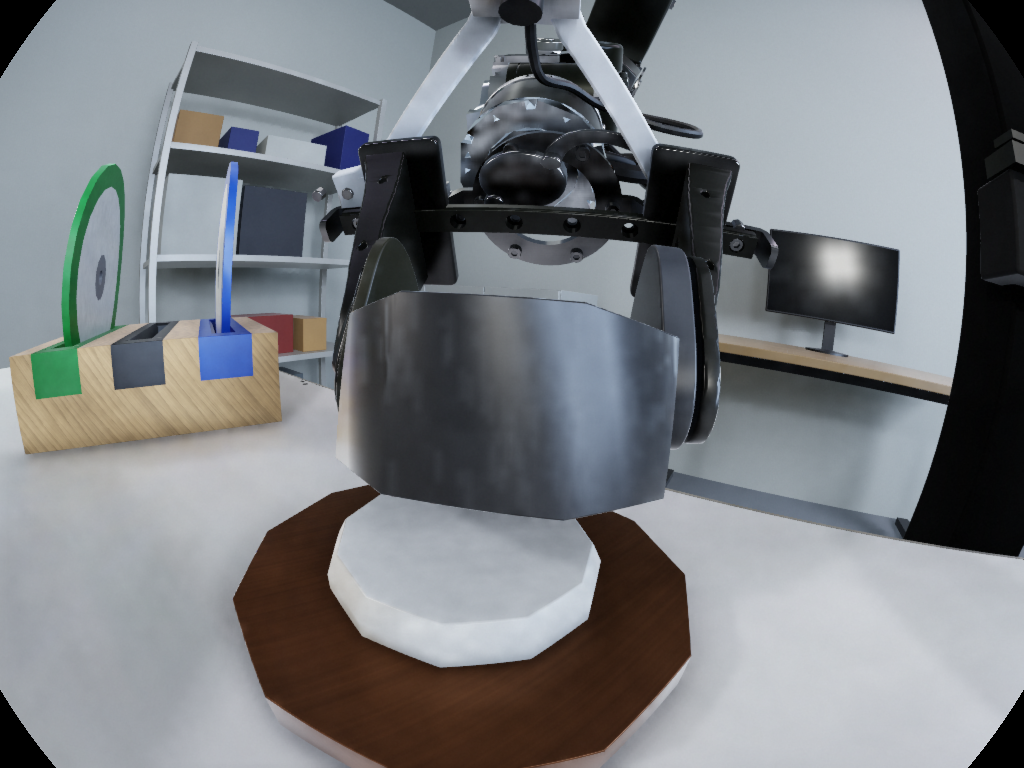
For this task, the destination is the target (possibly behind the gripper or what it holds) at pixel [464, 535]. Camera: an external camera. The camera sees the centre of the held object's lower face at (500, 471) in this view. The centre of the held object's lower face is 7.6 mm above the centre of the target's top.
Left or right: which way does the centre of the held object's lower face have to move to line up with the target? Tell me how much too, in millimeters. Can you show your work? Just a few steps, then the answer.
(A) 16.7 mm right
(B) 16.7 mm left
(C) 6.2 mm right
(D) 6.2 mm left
Leading end at (500, 471), target at (464, 535)
Gap along the axis ≈ 7.6 mm
Pushed straight on, it lands at (498, 504)
Its miss has a component of 31.9 px right
Scale that way ≈ 5.18 px/mm
Offset = 31.9 / 5.18 = 6.2 mm
Answer: D
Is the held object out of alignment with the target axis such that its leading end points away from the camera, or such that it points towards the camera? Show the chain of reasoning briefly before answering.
If it were straight, the held object would be seen about 66° from end-on
It's seen about 79° from end-on
Its rear end leans 79 - 66 = 13° away from the camera, so its leading end points towards the camera
Answer: towards
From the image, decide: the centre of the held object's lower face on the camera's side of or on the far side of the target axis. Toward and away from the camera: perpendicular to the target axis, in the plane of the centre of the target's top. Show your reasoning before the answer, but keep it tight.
Leading end at (500, 471), target at (464, 535)
Gap along the axis ≈ 7.6 mm
Pushed straight on, it lands at (498, 504)
Its miss has a component of 32.2 px away from the camera
Scale that way ≈ 2.61 px/mm
Offset = 32.2 / 2.61 = 12.3 mm
Answer: far side
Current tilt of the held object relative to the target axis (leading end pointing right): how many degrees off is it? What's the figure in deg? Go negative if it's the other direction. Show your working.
Leading end at (500, 471)
20 mm back along its center line: (509, 371)
If it were straight, that would be at (506, 373)
The difference has a component of 4.6 px right
At about 5.18 px/mm, that's 4.6 / 5.18 = 0.9 mm
Its rear end leans asin(0.9 / 20) = 3° that way, so its leading end points left
Answer: -3
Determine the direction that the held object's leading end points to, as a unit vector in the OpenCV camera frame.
[-0.10, 0.99, -0.03]
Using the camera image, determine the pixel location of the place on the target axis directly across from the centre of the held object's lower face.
(465, 498)
